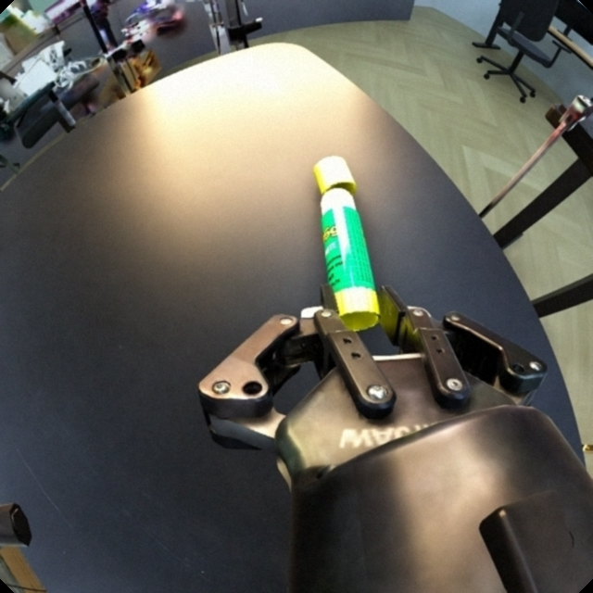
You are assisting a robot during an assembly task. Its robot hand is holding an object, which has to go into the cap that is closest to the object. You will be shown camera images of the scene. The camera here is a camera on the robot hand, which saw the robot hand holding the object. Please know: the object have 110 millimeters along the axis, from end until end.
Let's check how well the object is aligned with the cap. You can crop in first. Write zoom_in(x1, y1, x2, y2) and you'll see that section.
zoom_in(290, 180, 430, 320)
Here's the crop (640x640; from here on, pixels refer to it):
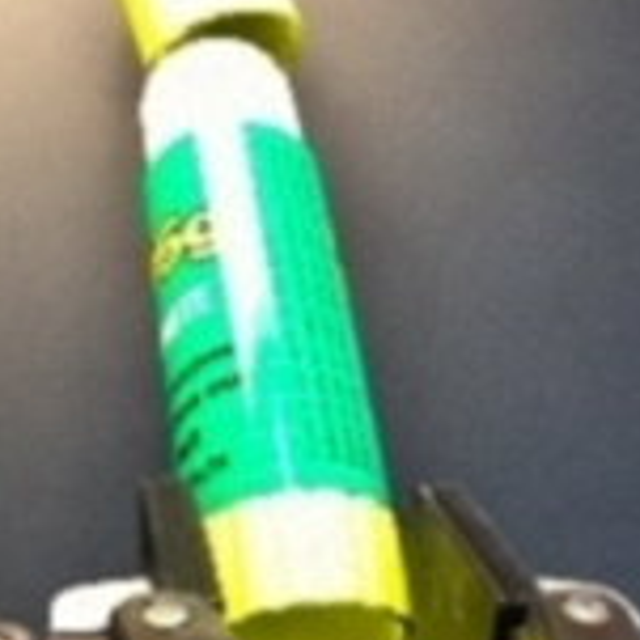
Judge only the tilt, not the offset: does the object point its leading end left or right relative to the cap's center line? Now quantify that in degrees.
6 degrees right
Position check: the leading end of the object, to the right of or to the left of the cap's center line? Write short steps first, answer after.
Leading end at (213, 89), cap at (227, 58)
Gap along the axis ≈ 5.6 mm
Pushed straight in, it lands at (204, 64)
Its miss has a component of 23.9 px left
Scale that way ≈ 5.41 px/mm
Offset = 23.9 / 5.41 = 4.4 mm
Final answer: Left
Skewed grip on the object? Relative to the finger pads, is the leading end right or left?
Left
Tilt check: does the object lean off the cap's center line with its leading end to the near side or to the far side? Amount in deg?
17 degrees to the far side
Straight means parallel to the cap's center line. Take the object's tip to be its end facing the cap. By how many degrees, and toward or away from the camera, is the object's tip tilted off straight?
17 degrees, away from the camera.
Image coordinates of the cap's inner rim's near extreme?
(212, 18)
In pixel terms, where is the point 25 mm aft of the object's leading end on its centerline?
(231, 186)
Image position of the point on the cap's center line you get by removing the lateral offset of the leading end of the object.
(236, 82)
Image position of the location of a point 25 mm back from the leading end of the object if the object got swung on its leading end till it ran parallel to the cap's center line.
(254, 204)
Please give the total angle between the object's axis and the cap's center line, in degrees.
18
